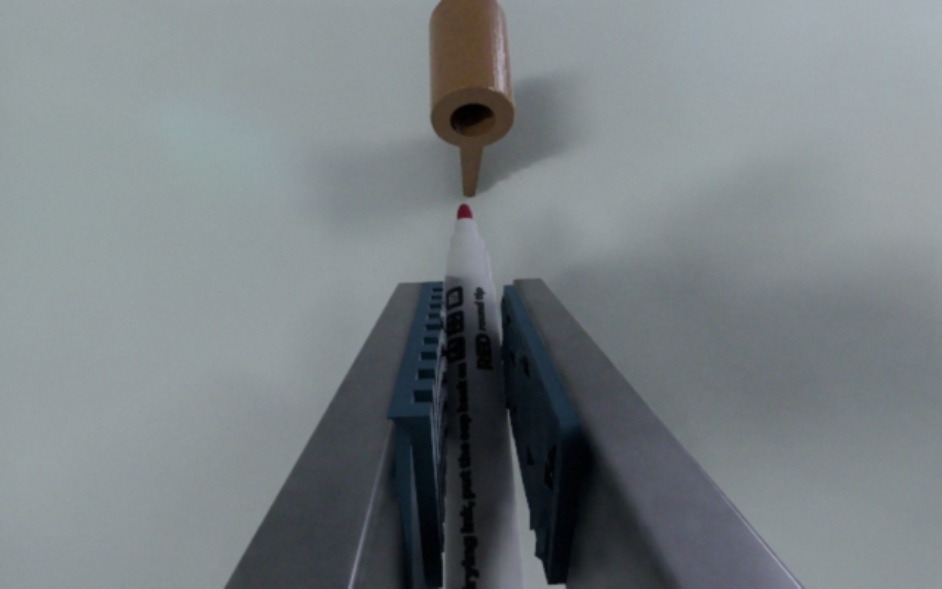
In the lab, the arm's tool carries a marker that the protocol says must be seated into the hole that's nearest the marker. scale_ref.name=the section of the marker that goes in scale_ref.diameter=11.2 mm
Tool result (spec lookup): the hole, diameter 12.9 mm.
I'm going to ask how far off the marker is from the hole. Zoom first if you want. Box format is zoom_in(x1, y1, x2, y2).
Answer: zoom_in(340, 50, 630, 340)
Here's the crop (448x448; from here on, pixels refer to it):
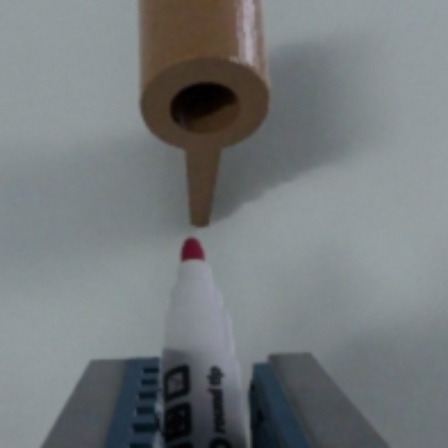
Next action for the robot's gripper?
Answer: Swing the marker's back end 16.0 deg away from the camera, pivoting on its leading end. Move the marker 3.6 mm right and 2.9 mm towards the camera. Then push it straight in.
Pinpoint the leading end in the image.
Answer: [191, 239]
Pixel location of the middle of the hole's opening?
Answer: [205, 109]
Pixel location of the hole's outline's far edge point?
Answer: [205, 133]
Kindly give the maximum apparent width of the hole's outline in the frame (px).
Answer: 71
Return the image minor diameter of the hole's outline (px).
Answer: 51
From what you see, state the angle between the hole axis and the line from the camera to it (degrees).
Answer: 49.5
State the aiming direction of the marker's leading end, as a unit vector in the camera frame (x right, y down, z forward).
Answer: [-0.05, -0.86, 0.51]
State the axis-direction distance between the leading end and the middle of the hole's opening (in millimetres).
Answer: 24.4
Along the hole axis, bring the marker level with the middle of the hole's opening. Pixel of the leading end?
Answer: [186, 121]
